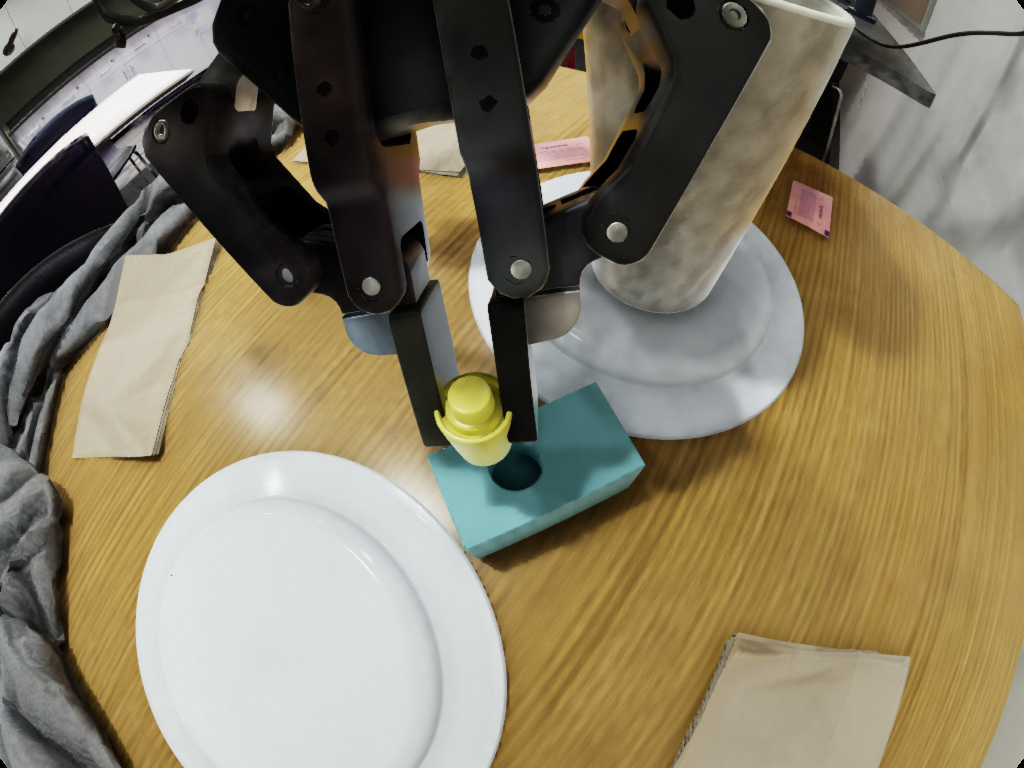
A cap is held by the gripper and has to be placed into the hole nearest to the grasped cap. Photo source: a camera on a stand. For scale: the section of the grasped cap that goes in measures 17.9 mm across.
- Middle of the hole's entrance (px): (515, 463)
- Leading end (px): (484, 440)
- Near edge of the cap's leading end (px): (490, 466)
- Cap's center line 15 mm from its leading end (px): (476, 417)
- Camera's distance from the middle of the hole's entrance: 14.7 cm
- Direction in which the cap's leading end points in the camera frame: [0.07, 0.48, 0.87]
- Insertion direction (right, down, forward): [0.05, 0.47, 0.88]
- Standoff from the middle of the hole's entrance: 28.4 mm
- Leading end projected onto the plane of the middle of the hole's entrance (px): (493, 469)
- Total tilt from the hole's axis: 1°
